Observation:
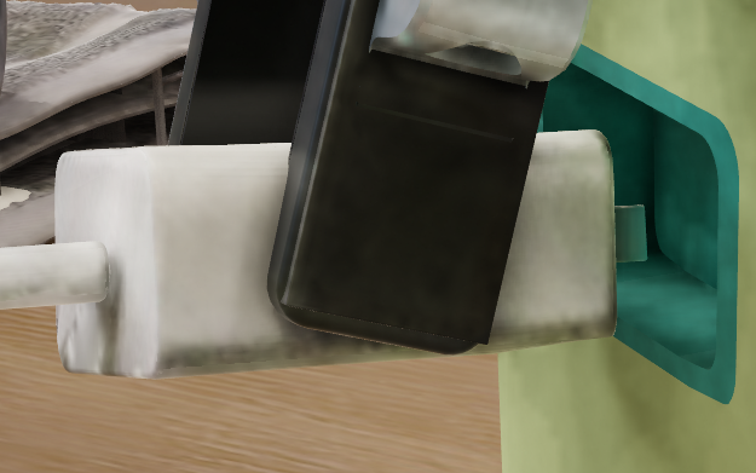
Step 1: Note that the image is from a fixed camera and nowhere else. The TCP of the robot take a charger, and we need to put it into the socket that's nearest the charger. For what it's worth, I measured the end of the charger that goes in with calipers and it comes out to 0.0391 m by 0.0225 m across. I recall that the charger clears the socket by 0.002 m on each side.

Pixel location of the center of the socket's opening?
(626,209)
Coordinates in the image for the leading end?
(621,233)
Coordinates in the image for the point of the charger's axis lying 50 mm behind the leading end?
(165,257)
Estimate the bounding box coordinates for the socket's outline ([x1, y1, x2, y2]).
[540, 47, 719, 382]
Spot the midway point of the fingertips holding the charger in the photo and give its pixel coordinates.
(297,311)
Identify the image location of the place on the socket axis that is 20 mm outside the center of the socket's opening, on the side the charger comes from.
(454,236)
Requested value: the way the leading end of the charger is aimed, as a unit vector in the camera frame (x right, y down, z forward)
[0.89, -0.08, 0.44]
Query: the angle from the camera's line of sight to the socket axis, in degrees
66°
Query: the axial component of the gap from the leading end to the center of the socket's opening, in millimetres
0.9 mm
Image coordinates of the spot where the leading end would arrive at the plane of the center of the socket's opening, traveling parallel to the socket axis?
(628,232)
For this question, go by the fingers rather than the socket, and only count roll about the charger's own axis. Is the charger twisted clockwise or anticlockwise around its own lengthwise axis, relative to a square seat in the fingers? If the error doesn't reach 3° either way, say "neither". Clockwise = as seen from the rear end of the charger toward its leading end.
anticlockwise
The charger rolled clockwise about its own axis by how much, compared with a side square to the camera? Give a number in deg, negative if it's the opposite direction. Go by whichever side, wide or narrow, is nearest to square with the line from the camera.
0
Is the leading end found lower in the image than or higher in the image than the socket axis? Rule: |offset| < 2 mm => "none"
lower
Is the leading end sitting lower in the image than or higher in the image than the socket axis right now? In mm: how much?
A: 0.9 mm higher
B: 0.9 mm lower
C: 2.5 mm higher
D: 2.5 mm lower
D
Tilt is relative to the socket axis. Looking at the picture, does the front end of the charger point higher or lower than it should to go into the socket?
lower
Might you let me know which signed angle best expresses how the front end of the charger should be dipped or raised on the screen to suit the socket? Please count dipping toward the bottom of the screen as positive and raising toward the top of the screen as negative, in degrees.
-5°
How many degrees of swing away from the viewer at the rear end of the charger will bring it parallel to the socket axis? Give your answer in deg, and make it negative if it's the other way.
0
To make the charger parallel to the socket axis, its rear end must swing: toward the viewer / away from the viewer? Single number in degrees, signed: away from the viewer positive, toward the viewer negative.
0
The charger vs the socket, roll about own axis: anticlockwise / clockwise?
anticlockwise
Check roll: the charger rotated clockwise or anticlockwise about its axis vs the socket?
anticlockwise
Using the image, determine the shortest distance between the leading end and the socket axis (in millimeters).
2.5 mm
